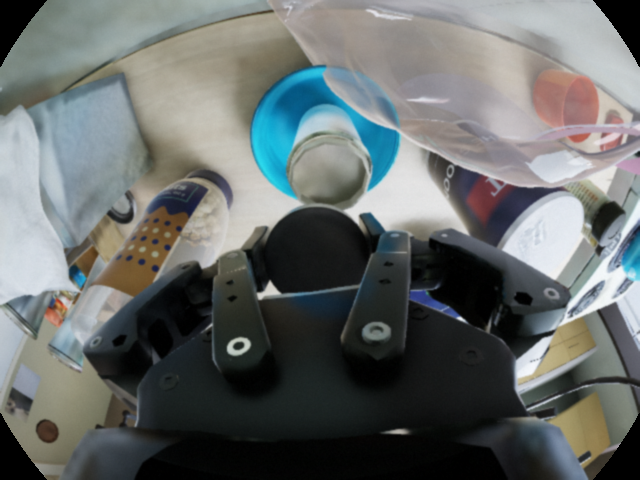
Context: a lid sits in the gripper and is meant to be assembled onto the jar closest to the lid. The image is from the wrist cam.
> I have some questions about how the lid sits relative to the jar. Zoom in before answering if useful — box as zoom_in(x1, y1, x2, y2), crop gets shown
zoom_in(230, 30, 500, 300)
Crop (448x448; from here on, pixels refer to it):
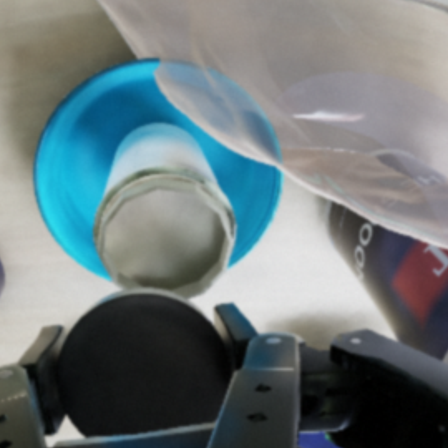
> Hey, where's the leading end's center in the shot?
(144, 368)
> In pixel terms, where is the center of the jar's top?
(166, 248)
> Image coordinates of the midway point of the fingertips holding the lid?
(141, 338)
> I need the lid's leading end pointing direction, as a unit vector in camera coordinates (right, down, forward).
[0.00, -0.26, 0.97]
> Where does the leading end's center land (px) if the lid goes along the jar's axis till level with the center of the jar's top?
(144, 313)
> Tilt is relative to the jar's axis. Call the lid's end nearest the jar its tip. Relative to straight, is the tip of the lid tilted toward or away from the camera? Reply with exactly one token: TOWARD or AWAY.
AWAY
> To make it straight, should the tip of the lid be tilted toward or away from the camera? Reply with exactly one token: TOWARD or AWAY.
TOWARD
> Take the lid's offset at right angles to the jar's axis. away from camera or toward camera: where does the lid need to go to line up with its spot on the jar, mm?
toward camera, 25.7 mm
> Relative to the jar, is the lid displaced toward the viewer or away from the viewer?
Away from the viewer
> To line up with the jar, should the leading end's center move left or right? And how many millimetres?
Right, 7.7 mm
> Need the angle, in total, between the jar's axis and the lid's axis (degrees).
26.0°
